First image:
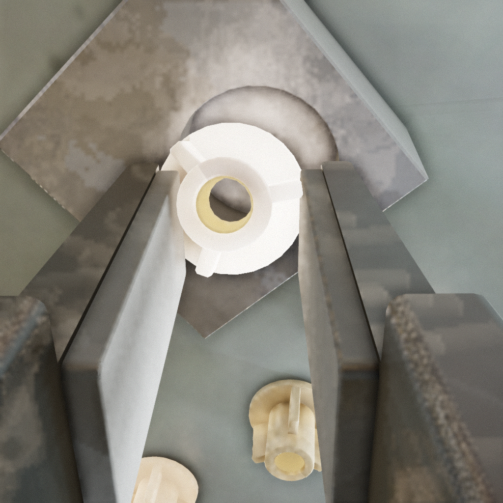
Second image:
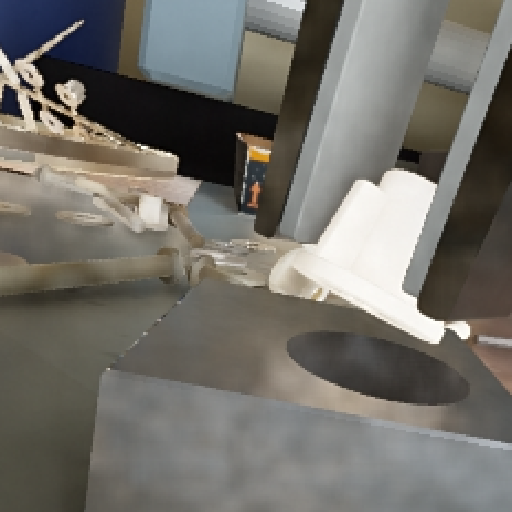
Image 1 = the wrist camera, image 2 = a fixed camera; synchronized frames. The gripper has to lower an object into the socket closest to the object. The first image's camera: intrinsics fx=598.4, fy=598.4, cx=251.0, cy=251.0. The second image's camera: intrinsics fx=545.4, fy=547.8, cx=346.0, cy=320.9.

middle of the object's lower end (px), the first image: [231, 199]
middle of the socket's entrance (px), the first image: [256, 167]
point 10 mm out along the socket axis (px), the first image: [250, 189]
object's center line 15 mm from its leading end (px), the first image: [225, 203]
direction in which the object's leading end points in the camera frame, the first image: [0.02, -0.13, 0.99]
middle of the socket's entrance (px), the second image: [378, 363]
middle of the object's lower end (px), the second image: [363, 305]
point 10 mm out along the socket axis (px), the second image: [394, 298]
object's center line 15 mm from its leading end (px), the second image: [412, 213]
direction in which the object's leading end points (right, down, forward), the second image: [-0.48, 0.88, -0.01]
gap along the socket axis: 8.0 mm
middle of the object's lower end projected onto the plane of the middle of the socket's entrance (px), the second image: [350, 357]
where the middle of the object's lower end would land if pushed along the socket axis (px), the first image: [237, 180]
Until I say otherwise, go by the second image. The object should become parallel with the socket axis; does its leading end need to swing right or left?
right
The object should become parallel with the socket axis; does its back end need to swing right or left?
left
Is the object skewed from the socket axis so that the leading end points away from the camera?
no
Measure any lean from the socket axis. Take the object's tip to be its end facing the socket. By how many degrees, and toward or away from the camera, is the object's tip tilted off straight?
15 degrees, toward the camera.
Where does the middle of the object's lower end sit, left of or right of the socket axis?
left
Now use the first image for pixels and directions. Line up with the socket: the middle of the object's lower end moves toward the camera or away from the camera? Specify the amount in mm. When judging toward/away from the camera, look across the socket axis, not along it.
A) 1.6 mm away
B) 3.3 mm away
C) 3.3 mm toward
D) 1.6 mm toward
C
